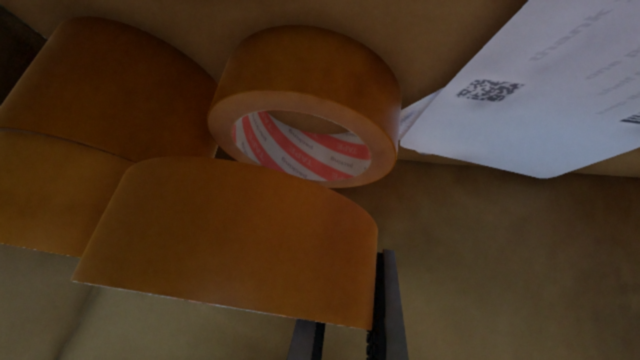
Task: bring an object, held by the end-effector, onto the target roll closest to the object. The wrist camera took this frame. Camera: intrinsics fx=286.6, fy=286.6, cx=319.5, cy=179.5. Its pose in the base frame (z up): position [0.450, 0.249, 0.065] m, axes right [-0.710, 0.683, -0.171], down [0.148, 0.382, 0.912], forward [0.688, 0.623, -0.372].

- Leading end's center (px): (257,218)
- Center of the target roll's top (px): (301,152)
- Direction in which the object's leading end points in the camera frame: [0.15, -0.88, 0.44]
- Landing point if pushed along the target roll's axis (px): (280,132)
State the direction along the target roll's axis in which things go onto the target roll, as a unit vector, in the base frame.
[0.00, 0.00, -1.00]
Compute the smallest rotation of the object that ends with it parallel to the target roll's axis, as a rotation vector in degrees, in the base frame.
[-2, 4, 0]
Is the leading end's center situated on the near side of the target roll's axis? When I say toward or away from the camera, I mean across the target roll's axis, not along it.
Yes
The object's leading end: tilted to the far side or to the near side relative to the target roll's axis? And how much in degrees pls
5° to the far side
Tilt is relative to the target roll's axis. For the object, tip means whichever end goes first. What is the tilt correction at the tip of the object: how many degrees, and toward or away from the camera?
5° toward the camera
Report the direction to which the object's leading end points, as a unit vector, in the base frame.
[0.07, 0.04, -1.00]
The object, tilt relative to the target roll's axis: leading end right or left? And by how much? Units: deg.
1° left
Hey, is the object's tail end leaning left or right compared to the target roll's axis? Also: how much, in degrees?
1° right
